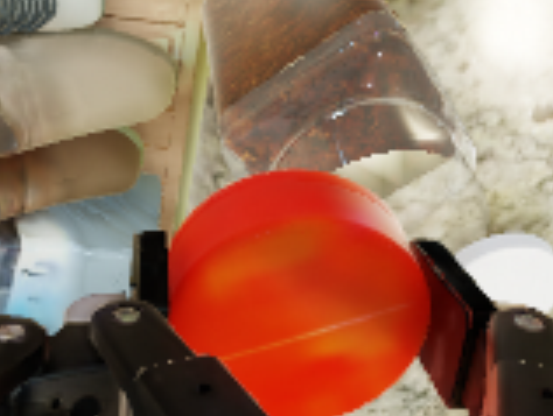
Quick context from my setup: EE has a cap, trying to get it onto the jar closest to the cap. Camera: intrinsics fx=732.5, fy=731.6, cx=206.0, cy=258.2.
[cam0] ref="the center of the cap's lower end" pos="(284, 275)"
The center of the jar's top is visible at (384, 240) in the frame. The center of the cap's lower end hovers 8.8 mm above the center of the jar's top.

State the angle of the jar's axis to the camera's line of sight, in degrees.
42
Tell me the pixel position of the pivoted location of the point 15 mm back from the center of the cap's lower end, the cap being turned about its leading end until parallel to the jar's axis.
(295, 321)
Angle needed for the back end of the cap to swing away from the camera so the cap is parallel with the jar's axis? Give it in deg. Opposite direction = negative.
7
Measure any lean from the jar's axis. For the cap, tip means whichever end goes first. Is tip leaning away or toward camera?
away
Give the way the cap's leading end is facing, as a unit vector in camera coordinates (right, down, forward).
[-0.05, -0.54, 0.84]
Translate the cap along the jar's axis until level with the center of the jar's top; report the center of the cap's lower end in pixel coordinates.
(279, 251)
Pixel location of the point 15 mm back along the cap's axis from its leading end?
(294, 315)
